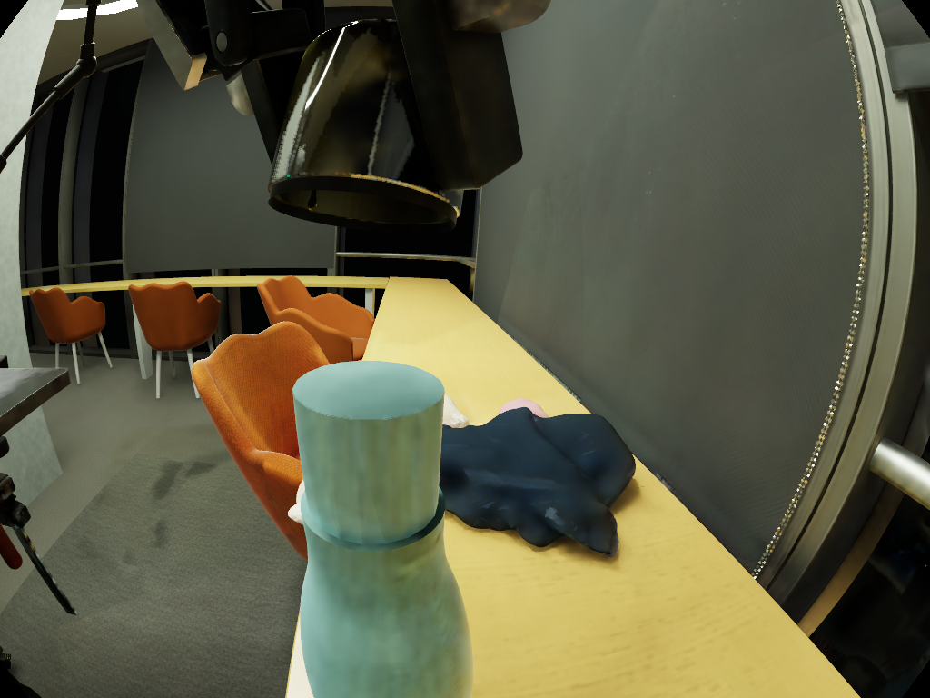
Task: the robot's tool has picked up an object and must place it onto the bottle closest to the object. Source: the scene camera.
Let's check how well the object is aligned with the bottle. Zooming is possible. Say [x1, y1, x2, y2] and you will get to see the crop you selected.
[110, 0, 630, 520]
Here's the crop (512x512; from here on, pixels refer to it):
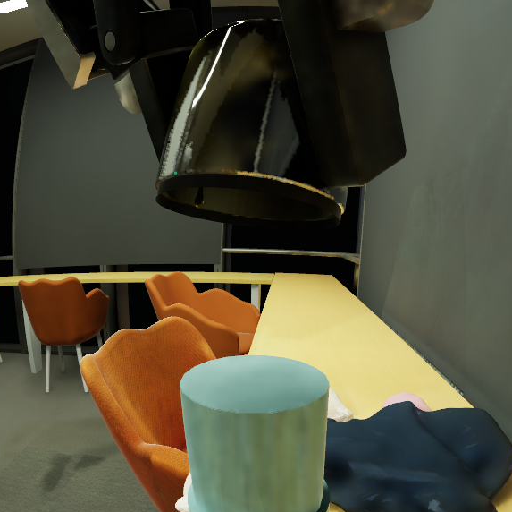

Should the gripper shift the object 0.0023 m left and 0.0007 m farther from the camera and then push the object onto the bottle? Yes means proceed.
No. That move goes the wrong way. Tilt the object's upper end 6° left and 7° closer to the camera, pivoting on its bottom. Move the object 0.0023 m right and 0.0007 m farther from the camera. Then slide it straight on.

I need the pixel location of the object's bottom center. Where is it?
[247, 213]

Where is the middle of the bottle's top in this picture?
[254, 378]

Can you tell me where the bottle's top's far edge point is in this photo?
[253, 354]

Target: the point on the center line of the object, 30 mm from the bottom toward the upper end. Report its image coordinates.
[274, 80]

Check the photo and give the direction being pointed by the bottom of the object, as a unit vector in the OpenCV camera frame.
[-0.14, 0.98, 0.13]

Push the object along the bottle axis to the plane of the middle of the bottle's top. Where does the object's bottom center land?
[244, 379]
